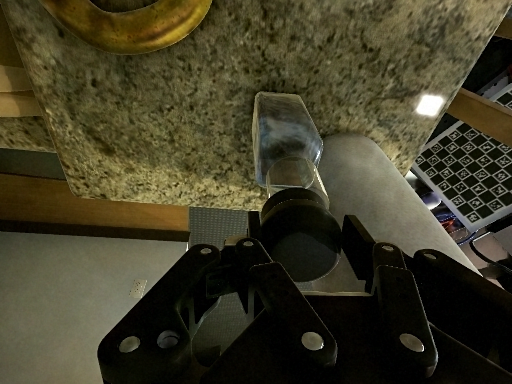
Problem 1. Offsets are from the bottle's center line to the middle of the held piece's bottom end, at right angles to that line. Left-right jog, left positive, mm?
-5.4 mm
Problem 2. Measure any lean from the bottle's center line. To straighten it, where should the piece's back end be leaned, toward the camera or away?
It should be leaned away from the camera.
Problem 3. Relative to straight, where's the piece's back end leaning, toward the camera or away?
It's leaning toward the camera.
